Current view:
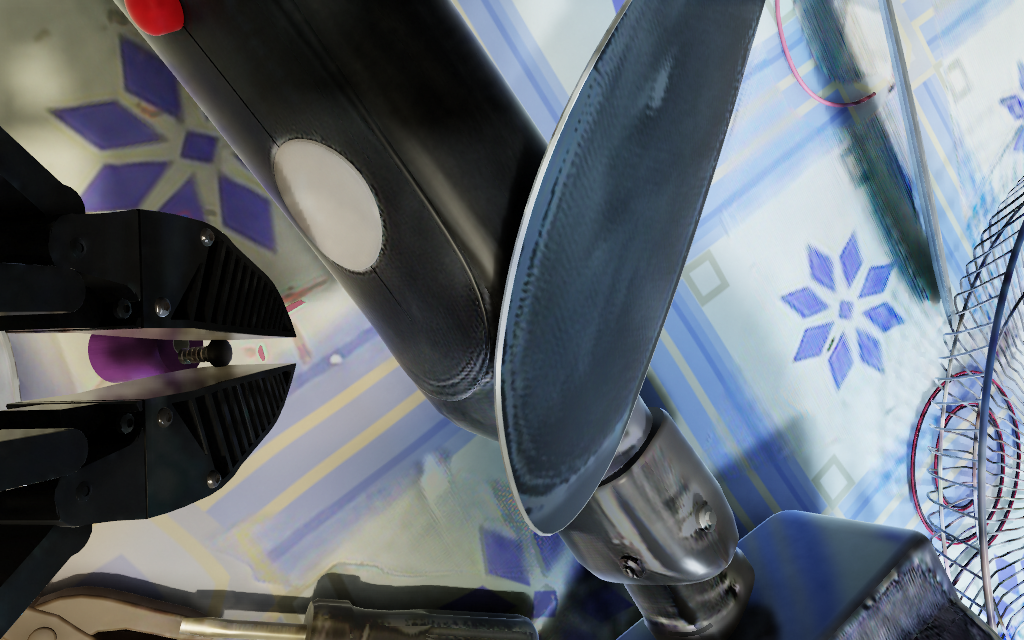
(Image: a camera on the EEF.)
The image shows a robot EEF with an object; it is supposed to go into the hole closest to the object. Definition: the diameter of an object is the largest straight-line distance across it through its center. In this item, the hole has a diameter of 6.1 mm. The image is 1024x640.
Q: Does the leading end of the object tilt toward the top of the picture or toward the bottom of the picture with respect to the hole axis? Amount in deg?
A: 0.9 degrees up

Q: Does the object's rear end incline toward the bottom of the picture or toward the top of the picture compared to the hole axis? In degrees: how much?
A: 0.9 degrees down

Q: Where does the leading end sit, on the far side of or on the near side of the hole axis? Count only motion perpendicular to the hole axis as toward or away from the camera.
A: Near side

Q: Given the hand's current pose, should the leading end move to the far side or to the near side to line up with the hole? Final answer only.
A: Far side

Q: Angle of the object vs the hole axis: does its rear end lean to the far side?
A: No

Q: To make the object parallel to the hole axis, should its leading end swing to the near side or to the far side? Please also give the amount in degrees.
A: 3.3 degrees to the near side

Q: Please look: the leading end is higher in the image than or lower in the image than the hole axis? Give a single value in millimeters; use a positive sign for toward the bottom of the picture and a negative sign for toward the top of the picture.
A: 4

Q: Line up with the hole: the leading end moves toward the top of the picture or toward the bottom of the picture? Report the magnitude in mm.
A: 4 mm up

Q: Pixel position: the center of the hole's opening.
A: (181, 343)

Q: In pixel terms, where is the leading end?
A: (178, 356)

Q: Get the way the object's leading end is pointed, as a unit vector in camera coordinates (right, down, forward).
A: [-0.96, 0.09, 0.28]

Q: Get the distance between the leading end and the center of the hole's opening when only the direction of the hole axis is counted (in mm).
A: 5

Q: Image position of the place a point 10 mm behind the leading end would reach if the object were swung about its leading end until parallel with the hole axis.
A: (209, 353)

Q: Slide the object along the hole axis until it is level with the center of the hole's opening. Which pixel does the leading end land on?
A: (164, 358)

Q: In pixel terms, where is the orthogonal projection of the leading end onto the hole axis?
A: (194, 341)
